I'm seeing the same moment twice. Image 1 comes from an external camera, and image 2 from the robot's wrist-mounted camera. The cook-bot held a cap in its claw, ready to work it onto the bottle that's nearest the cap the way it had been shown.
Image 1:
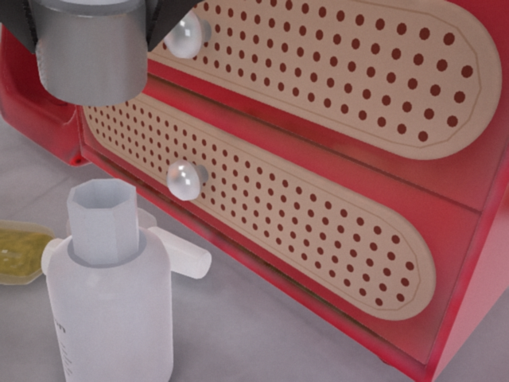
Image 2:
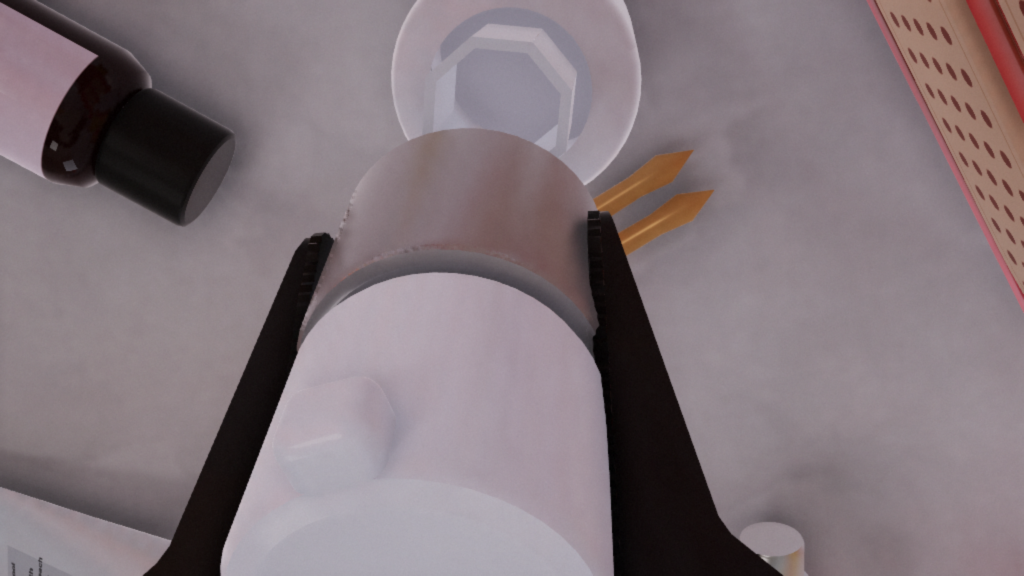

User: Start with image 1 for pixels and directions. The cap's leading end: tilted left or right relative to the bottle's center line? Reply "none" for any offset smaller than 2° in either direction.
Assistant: none

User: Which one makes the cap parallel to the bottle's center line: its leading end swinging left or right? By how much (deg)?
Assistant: Right, 1°

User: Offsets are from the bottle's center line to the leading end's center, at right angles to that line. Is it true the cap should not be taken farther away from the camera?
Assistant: No

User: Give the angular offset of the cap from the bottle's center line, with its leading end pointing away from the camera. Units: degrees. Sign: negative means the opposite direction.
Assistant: +14

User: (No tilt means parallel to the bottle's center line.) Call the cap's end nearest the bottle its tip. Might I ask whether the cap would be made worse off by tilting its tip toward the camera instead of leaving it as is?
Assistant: No

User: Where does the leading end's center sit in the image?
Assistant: (95,80)

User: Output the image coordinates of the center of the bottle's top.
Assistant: (102,194)

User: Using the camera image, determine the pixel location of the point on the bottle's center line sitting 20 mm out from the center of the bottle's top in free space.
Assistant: (95,131)

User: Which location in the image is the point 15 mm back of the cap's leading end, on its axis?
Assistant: (91,21)

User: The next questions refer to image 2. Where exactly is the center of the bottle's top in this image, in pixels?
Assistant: (496,114)

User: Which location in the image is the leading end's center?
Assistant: (474,242)

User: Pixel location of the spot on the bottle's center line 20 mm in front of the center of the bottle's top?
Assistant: (476,145)

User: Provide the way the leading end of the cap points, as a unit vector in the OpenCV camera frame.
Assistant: [0.05, -0.54, 0.84]

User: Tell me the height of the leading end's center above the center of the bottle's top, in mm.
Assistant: 36 mm

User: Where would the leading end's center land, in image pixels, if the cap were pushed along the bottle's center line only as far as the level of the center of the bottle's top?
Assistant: (509,161)

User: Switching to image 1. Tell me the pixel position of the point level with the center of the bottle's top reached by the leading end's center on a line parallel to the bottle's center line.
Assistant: (108,204)
